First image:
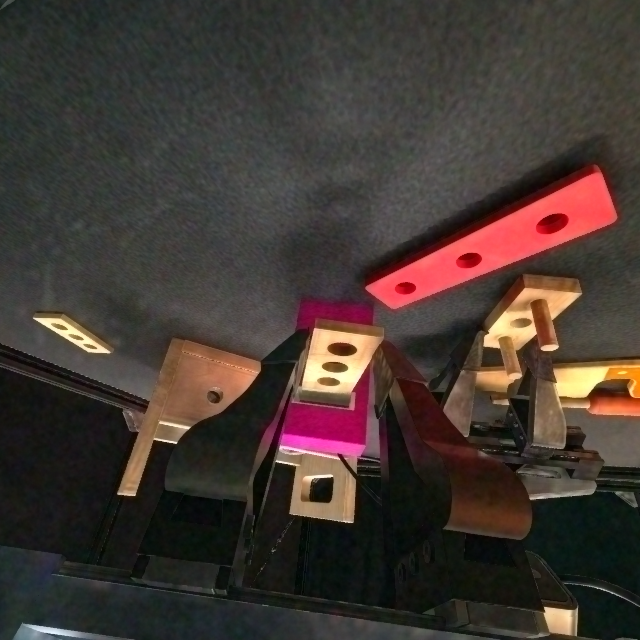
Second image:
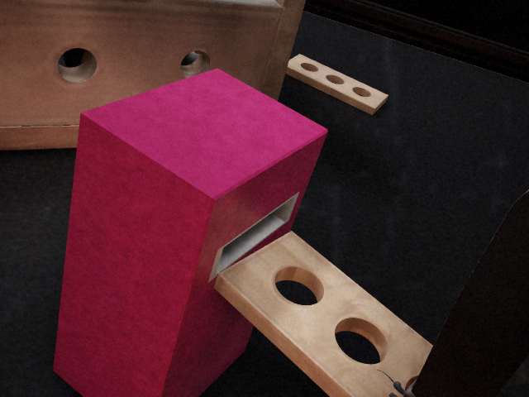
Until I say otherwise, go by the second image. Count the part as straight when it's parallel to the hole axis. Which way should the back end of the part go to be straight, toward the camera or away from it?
Away from the camera, by 5°.

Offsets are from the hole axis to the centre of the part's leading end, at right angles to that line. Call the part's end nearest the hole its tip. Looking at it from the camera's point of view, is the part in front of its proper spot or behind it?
behind

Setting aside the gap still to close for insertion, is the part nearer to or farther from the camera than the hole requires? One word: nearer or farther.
farther

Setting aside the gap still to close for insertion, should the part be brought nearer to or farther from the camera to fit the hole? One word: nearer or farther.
nearer

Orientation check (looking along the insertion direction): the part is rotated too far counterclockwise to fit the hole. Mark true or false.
True

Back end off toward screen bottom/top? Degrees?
Toward screen bottom, 7°

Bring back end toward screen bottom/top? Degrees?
Toward screen top, 7°

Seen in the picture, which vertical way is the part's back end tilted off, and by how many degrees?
Down, 7°

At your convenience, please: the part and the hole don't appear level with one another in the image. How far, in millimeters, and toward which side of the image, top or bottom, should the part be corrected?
Toward the top, 5.4 mm

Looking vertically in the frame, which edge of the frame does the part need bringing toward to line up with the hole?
The top edge
